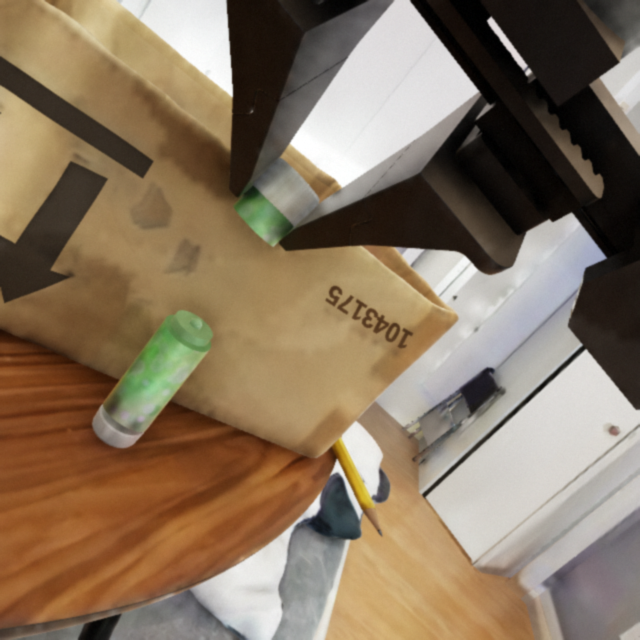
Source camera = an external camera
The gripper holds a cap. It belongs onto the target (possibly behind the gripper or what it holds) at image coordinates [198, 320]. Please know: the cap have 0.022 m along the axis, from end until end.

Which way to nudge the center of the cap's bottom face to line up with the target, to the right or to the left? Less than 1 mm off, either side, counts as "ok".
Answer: right
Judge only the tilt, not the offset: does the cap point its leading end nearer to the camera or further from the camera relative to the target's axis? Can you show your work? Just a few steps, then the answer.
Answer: If it were straight, the cap would be seen about 76° from end-on
It's seen about 84° from end-on
Its back end leans 84 - 76 = 8° further from the camera, so its leading end points nearer to the camera
Final answer: nearer
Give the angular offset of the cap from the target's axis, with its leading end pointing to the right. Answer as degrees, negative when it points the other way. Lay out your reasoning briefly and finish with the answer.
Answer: Leading end at (253, 226)
20 mm back along its center line: (297, 183)
If it were straight, that would be at (291, 177)
The difference has a component of 7.9 px to the right
At about 3.21 px/mm, that's 7.9 / 3.21 = 2.5 mm
Its back end leans asin(2.5 / 20) = 7° that way, so its leading end points to the left
Final answer: -7
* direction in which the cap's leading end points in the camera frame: [-0.73, 0.67, 0.14]
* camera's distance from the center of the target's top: 18.0 cm
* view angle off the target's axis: 64°
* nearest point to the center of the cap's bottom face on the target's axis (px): (264, 237)
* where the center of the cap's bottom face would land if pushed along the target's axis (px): (188, 308)
